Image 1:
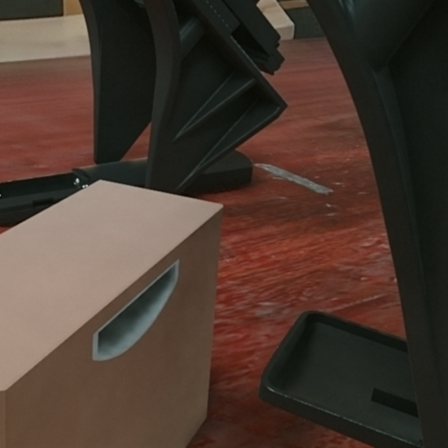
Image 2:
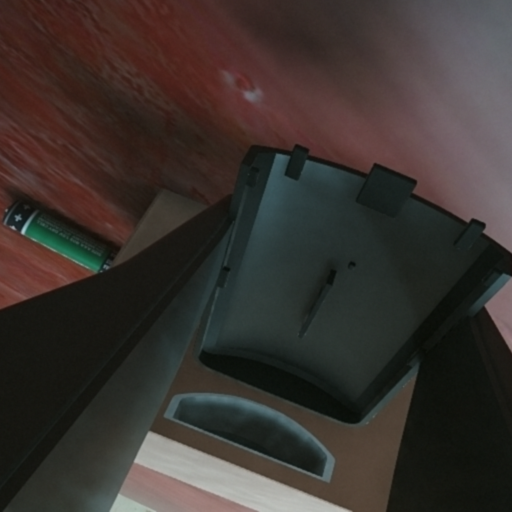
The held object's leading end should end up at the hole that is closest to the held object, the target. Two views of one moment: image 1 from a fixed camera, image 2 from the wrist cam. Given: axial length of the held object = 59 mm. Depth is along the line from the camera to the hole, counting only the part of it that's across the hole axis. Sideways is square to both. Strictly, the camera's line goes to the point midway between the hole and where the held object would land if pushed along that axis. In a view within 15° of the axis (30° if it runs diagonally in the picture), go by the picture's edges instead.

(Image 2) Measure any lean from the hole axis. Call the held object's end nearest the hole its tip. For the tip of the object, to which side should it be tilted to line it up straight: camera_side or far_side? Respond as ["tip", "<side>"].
["tip", "far_side"]
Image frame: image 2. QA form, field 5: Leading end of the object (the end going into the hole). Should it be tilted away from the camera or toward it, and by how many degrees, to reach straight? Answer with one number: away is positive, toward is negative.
5.1°
